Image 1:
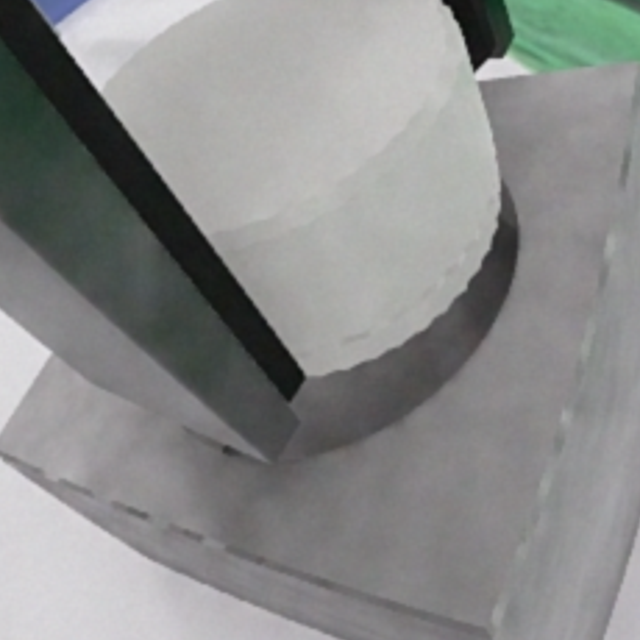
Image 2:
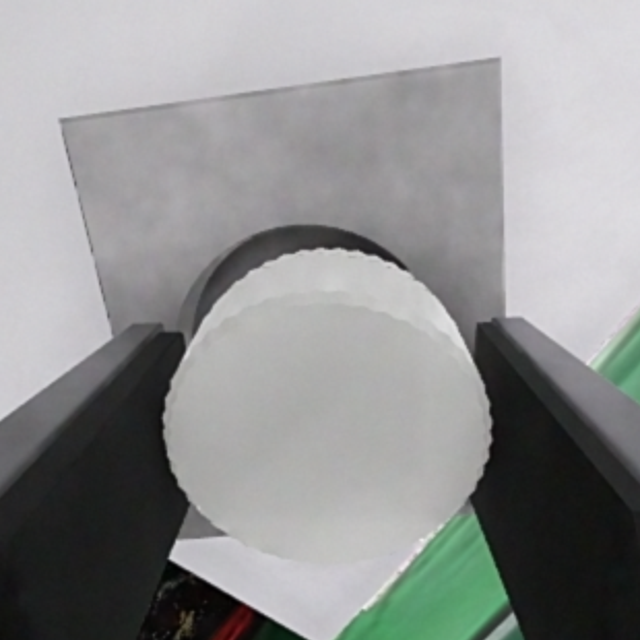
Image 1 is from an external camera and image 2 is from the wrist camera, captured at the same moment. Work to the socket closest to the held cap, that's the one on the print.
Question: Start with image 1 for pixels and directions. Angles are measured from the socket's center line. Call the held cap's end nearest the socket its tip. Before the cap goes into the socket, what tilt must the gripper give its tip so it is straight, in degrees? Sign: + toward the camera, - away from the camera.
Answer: +8°
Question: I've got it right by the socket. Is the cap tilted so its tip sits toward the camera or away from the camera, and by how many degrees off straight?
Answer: Tip away from the camera, 8°
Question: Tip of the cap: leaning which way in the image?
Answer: Left
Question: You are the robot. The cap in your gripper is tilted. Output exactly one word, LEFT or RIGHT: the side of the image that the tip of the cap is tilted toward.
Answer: LEFT
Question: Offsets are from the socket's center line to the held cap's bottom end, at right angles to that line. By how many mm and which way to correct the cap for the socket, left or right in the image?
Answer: 3.0 mm left
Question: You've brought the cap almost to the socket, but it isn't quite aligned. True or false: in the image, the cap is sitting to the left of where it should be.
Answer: False
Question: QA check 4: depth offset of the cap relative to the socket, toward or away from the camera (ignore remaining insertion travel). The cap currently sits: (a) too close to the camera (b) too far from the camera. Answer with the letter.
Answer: b
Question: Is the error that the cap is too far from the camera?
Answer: Yes
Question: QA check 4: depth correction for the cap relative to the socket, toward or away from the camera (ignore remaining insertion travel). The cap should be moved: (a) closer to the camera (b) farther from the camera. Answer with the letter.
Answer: a
